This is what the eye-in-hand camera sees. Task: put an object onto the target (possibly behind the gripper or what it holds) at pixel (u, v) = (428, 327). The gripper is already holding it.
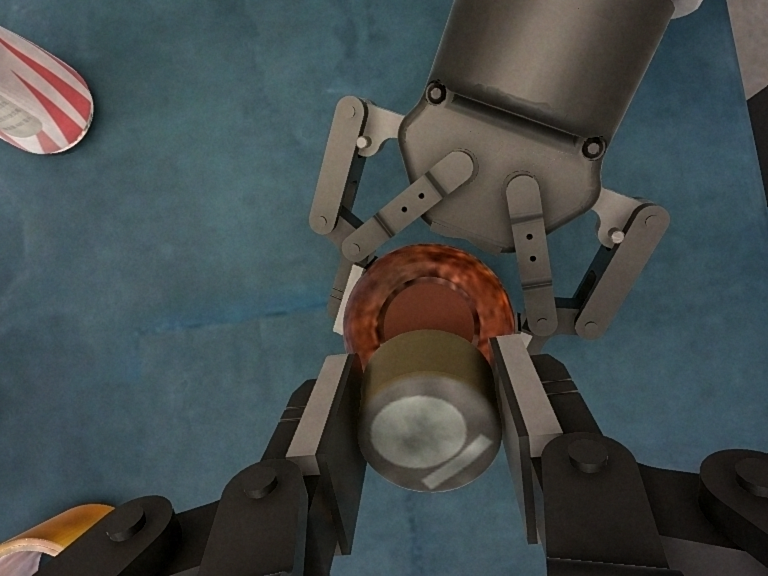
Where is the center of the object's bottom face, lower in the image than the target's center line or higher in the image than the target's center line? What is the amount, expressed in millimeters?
14.3 mm lower

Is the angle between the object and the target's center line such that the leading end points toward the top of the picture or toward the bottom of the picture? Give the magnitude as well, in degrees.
27° up

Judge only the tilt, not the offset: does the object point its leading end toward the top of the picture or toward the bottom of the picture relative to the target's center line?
up

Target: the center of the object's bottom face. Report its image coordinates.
(427, 388)

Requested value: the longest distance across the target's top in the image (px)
91

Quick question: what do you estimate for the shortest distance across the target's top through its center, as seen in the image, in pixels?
89

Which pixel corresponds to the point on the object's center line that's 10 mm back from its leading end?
(428, 414)

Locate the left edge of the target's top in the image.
(383, 327)

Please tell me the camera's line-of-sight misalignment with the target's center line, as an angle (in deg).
1

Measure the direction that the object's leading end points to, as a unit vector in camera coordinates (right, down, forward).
[0.07, -0.37, 0.93]

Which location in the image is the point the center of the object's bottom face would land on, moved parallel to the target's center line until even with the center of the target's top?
(427, 379)
